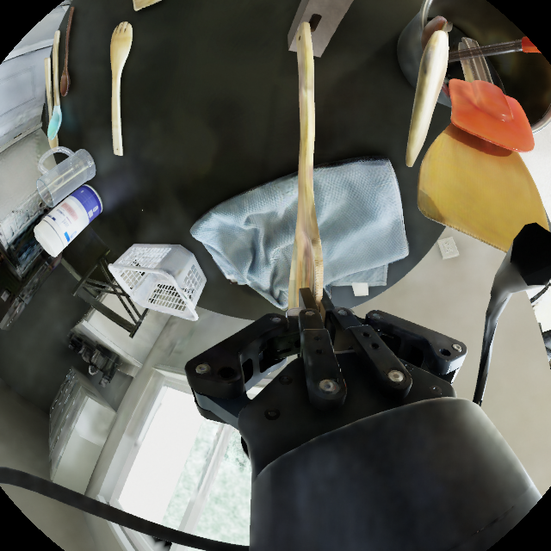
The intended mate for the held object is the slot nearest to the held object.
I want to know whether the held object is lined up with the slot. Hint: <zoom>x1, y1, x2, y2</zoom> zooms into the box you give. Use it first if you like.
<zoom>240, 0, 340, 100</zoom>
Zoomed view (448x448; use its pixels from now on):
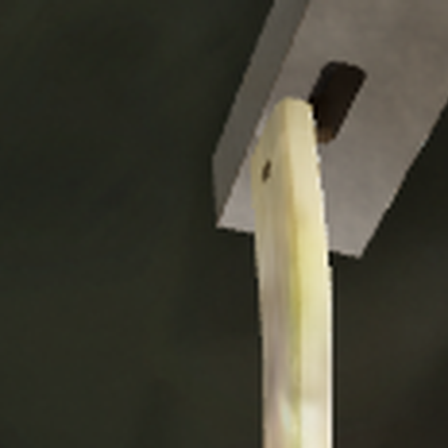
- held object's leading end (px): (280, 129)
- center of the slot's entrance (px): (329, 103)
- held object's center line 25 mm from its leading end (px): (283, 196)
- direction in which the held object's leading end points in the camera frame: [0.02, -0.99, -0.16]
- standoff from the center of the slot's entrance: 23 mm
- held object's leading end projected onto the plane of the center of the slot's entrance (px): (274, 86)
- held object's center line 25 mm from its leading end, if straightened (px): (287, 183)

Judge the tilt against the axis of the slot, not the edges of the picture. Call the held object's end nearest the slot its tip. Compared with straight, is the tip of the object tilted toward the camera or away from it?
The tip is tilted 9° toward the camera.

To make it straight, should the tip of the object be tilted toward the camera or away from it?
The tip should be tilted 9° away from the camera.

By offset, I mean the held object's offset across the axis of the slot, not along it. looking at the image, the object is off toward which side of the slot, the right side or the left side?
the left side

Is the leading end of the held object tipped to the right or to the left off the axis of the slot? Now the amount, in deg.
3° right

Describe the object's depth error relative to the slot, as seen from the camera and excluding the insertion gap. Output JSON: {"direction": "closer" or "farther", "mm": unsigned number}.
{"direction": "closer", "mm": 7}

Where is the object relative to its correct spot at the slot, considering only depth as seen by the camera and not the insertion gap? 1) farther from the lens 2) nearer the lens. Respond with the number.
2
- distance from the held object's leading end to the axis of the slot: 14 mm
